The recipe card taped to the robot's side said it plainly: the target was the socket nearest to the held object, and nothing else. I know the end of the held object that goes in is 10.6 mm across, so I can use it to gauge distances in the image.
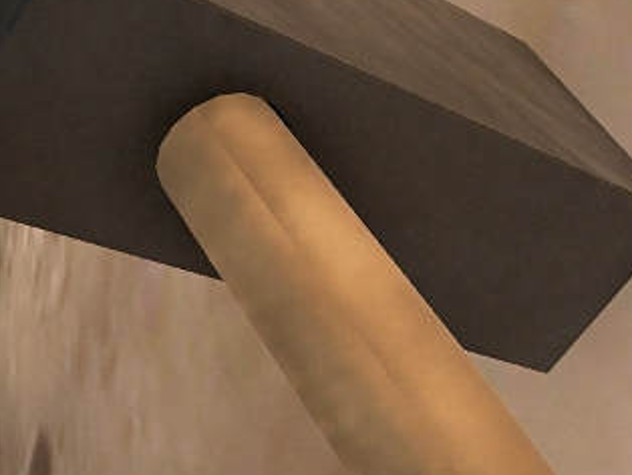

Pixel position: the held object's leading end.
(217, 147)
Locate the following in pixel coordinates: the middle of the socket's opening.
(228, 154)
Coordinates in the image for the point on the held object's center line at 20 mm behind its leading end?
(343, 322)
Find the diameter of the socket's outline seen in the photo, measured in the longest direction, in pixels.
142
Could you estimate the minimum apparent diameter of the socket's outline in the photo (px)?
107
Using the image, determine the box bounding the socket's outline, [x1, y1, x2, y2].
[159, 96, 294, 210]
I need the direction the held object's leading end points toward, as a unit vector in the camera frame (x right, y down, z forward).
[-0.51, -0.59, 0.63]
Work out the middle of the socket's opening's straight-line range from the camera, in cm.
9.8 cm
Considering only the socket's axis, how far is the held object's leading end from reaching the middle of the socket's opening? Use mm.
2.4 mm
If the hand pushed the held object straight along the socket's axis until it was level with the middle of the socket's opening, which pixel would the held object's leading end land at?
(210, 130)
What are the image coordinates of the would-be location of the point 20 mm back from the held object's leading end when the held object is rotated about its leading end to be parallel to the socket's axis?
(295, 318)
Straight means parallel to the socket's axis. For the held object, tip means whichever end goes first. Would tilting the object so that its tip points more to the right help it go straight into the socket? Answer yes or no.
yes
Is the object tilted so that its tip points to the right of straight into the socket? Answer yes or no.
no
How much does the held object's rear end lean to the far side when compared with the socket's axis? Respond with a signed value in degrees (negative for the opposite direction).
9
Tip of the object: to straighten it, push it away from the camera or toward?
Away
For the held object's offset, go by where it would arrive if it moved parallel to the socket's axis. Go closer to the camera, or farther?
Farther.
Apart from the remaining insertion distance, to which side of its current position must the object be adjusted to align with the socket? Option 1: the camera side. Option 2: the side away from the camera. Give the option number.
2
